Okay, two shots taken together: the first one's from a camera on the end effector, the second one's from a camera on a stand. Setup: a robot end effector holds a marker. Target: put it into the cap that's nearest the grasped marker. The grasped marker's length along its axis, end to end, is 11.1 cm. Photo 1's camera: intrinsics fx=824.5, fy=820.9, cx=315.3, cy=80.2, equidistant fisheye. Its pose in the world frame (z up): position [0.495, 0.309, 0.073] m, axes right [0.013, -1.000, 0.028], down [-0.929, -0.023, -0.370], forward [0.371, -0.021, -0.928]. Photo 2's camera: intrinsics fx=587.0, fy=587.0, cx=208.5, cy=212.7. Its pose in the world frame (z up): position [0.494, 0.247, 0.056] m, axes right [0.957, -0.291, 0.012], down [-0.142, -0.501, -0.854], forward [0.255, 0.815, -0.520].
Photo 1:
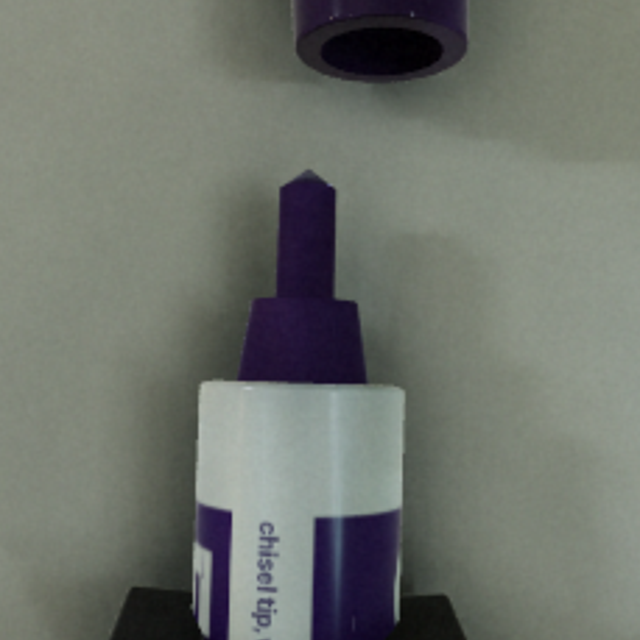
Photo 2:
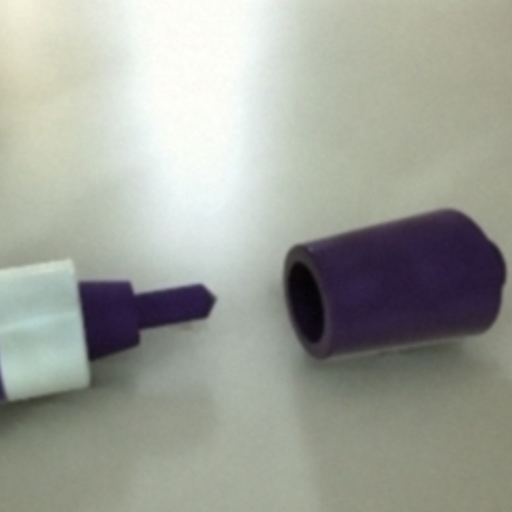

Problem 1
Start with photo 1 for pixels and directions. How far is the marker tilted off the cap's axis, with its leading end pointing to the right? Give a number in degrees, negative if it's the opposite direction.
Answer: 1

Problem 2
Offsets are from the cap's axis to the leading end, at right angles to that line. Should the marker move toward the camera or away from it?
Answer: toward

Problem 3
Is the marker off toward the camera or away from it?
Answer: away

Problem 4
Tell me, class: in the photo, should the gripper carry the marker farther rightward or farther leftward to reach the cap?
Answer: It should carry it farther rightward.

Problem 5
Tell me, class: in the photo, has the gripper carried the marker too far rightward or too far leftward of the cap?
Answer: It has carried it too far leftward.

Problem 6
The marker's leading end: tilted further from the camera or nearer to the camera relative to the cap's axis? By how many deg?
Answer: 1° further
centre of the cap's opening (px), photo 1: (381, 52)
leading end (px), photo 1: (308, 168)
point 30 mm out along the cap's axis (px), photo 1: (384, 392)
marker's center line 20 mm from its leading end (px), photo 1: (301, 396)
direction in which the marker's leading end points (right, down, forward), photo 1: [0.03, -0.92, 0.38]
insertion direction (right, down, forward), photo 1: [0.01, -0.93, 0.36]
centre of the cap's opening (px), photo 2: (305, 302)
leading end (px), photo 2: (217, 298)
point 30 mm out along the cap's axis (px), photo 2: (82, 347)
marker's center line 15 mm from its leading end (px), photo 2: (111, 316)
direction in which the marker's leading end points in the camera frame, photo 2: [0.96, -0.13, 0.25]
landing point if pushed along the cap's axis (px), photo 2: (285, 285)
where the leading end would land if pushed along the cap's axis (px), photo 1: (310, 59)

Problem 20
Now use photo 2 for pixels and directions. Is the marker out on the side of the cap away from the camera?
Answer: Yes

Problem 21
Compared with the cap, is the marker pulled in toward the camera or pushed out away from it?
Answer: Pushed out
